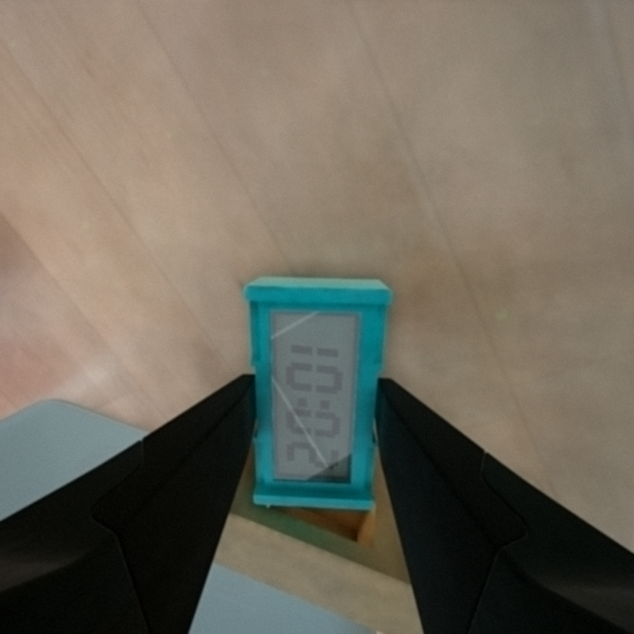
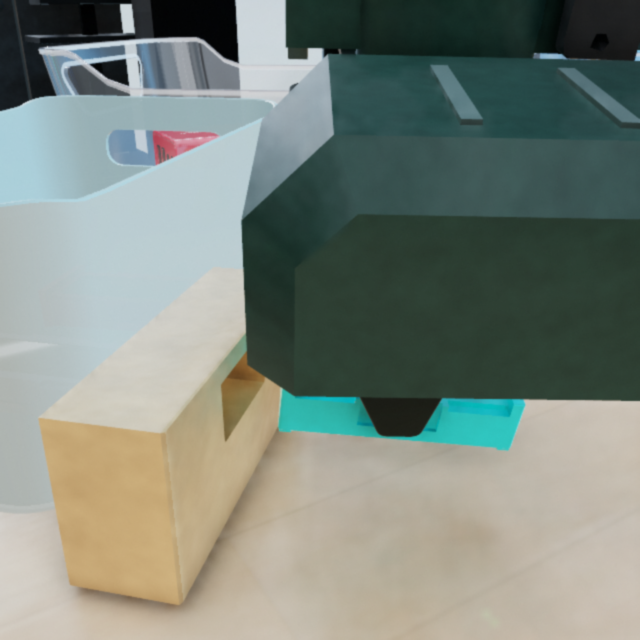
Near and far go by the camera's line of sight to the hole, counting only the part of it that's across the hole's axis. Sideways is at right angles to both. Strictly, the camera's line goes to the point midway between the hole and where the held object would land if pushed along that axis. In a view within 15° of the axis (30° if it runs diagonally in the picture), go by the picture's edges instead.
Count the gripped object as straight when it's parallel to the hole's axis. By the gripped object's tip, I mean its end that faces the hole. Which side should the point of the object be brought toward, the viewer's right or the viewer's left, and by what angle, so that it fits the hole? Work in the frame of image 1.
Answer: The viewer's left, 15°
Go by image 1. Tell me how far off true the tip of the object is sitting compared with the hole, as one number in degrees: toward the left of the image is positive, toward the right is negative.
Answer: -15°
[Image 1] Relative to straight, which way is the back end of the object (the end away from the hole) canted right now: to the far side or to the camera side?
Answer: Far side
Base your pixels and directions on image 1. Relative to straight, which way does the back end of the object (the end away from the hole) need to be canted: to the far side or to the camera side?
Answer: Camera side
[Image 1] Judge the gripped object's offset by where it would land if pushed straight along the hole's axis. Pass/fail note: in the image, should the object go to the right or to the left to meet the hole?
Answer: To the right
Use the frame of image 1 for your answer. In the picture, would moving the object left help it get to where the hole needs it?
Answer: No
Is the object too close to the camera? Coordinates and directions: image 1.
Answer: Yes.
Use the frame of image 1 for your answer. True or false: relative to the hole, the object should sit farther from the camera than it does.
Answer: True
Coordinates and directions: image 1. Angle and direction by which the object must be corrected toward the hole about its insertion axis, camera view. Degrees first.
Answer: 9° clockwise
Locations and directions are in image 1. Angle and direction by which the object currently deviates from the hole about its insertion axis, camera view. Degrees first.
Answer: 9° counterclockwise
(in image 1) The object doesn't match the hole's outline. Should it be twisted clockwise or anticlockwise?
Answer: clockwise
